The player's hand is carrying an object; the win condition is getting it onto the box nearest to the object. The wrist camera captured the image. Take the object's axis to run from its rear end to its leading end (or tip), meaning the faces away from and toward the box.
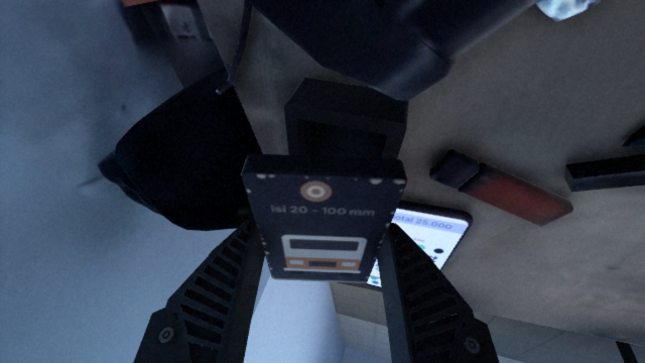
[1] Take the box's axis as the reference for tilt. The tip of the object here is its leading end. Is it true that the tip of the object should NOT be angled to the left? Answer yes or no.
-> yes
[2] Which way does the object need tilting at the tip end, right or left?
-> Right
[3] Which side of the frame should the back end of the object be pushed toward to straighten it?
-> Left
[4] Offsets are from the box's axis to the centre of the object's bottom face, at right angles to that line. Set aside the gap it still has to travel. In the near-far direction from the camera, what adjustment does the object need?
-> Move it farther from the camera.
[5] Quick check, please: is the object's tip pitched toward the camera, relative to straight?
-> No
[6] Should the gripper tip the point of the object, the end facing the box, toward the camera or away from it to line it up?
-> Toward the camera
